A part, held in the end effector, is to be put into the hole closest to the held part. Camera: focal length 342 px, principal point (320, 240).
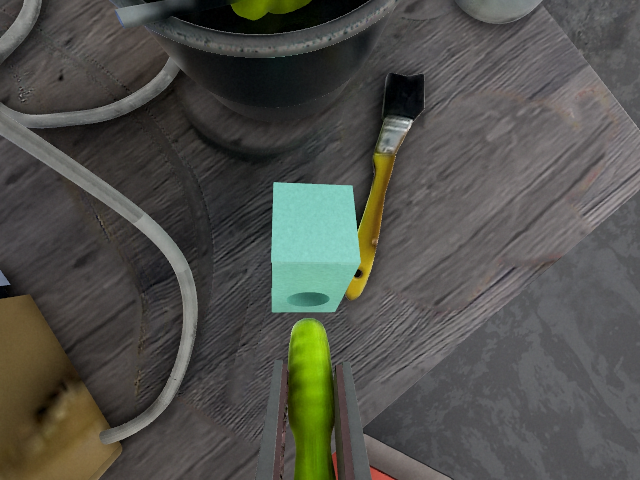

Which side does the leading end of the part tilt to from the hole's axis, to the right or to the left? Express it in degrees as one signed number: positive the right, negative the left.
-1

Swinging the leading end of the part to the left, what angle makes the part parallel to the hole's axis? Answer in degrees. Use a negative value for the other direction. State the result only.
-1

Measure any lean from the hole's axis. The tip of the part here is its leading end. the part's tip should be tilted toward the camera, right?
yes

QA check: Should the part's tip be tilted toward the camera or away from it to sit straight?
The tip should be tilted 15° toward the camera.

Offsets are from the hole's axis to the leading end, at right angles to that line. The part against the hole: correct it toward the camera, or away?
toward the camera

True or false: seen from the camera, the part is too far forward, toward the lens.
False
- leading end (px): (307, 322)
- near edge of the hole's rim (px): (307, 292)
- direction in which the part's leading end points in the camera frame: [-0.06, -0.72, 0.69]
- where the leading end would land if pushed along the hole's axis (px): (307, 301)
